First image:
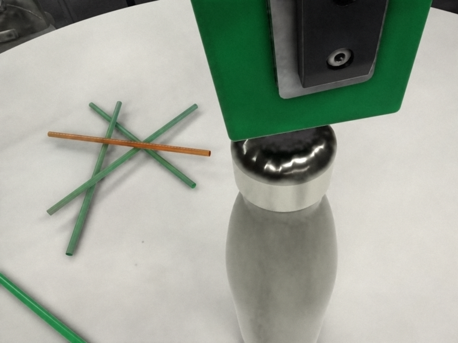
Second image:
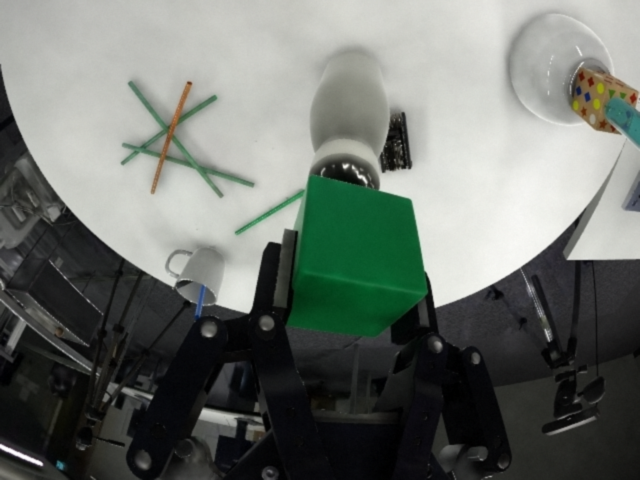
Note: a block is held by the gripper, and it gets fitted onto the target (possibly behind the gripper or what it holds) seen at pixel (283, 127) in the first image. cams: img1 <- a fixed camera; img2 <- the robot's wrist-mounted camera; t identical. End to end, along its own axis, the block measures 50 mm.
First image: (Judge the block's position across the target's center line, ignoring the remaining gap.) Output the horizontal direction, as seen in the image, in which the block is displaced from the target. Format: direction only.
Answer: right

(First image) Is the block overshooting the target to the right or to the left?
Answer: right

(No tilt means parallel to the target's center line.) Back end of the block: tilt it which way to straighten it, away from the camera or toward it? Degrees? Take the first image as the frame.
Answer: Away from the camera, 6°

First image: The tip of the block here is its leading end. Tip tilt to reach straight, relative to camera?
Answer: 6° toward the camera.

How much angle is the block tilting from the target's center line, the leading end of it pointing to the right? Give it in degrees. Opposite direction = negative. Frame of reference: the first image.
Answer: 4

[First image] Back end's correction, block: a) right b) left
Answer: a
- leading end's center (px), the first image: [297, 75]
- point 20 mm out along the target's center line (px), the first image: [284, 85]
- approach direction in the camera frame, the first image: [0.10, 0.64, 0.76]
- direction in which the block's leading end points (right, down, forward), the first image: [0.18, 0.56, 0.81]
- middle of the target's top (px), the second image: [342, 194]
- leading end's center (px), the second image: [346, 220]
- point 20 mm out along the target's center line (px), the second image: [340, 217]
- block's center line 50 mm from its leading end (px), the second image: [345, 312]
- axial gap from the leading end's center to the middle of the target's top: 25.1 mm
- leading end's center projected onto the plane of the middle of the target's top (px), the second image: [348, 190]
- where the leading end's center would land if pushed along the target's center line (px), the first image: [294, 130]
